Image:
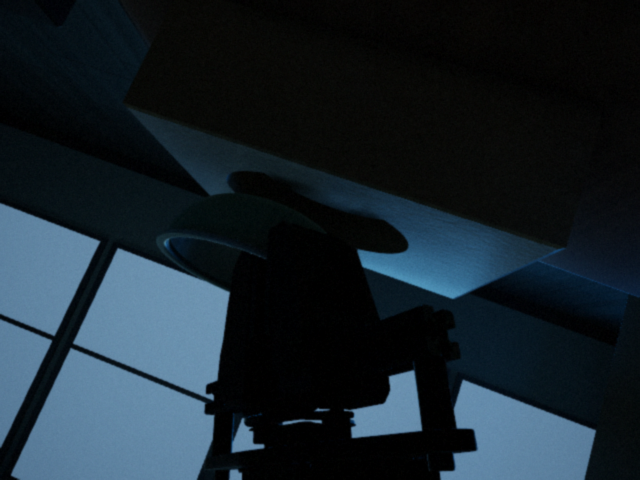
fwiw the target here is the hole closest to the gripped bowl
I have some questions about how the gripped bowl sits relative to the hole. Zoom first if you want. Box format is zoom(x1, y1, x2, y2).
zoom(70, 0, 460, 390)
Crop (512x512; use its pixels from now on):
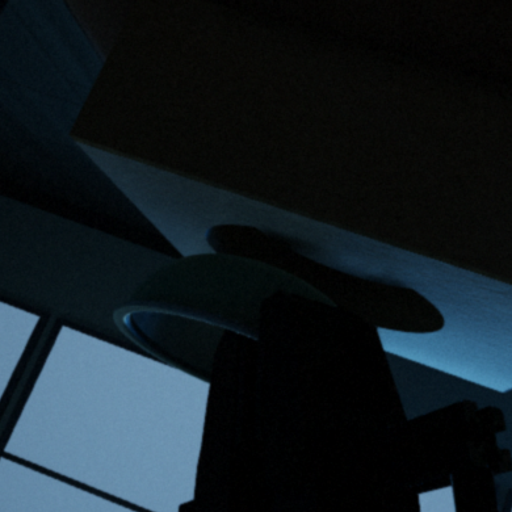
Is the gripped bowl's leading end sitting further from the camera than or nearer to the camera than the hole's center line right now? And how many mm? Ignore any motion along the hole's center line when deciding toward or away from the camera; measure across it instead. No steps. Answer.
further, 13.0 mm
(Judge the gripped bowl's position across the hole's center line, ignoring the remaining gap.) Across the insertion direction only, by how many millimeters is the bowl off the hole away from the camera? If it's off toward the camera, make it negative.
+13.0 mm
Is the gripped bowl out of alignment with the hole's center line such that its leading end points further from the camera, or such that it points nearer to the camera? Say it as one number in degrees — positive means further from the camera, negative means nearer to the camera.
10
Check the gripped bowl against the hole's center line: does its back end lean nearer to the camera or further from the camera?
nearer
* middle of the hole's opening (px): [323, 284]
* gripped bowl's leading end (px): [268, 293]
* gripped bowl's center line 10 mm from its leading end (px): [255, 323]
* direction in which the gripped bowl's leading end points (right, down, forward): [0.32, -0.88, 0.36]
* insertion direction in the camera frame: [0.35, -0.92, 0.19]
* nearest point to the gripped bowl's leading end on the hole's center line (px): [316, 303]
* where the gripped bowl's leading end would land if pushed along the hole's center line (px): [274, 276]
